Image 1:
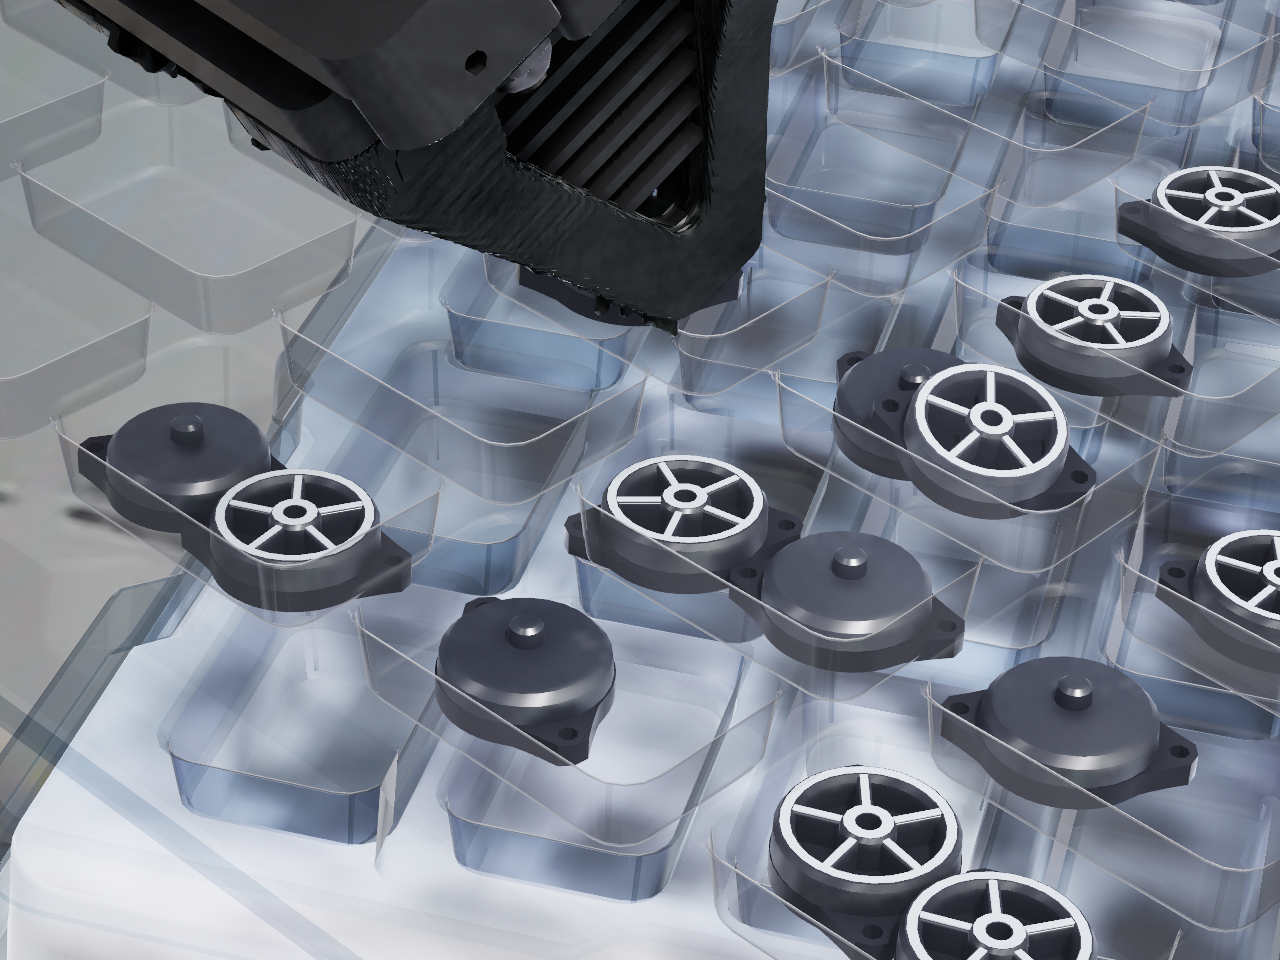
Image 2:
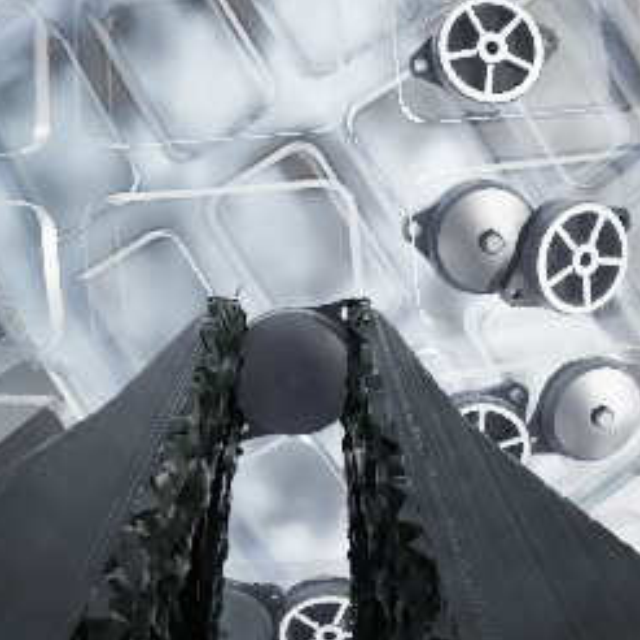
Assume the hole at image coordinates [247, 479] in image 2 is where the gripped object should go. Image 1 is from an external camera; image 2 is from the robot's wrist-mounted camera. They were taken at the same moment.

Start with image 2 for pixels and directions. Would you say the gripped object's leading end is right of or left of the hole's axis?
right
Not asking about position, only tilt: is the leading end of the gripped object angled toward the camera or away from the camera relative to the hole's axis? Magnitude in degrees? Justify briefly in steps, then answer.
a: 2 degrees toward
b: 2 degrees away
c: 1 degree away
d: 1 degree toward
If it were straight, the gripped object would be seen about 14° from end-on
It's seen about 12° from end-on
Its tail end leans 14 - 12 = 2° toward the camera, so its leading end points away from the camera
Answer: b
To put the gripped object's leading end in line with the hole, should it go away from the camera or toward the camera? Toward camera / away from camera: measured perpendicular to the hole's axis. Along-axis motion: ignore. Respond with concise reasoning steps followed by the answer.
Image 2: leading end at (294, 367), hole at (247, 479)
Image 1: leading end at (628, 284), hole at (461, 335)
Let g be the gap along the axis, d the offset away from image 2's camera, and s the offset to the right in image 2
s ≈ 4.5 mm
In image 2 it looks -17.6 mm out along the axis: 0.4 g + 0.92 d - 0.04 s = -17.6
In image 1 it looks 6.2 mm out along the axis: 0.85 g - 0.27 d - 0.46 s = 6.2
Solving: g = 3.3 mm, d = -20.4 mm
Answer: away
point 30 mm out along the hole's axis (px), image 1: (463, 109)
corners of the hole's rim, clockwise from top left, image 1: (257, 306), (420, 229), (668, 363), (506, 451)
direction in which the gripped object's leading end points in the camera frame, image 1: [-0.07, 0.83, 0.56]
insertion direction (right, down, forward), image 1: [-0.04, 0.82, 0.57]
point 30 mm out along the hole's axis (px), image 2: (229, 572)
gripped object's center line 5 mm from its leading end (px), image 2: (293, 375)
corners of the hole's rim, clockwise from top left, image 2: (106, 404), (374, 389), (388, 539), (131, 552)
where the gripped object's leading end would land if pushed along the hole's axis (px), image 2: (294, 362)
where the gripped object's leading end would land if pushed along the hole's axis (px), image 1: (627, 307)
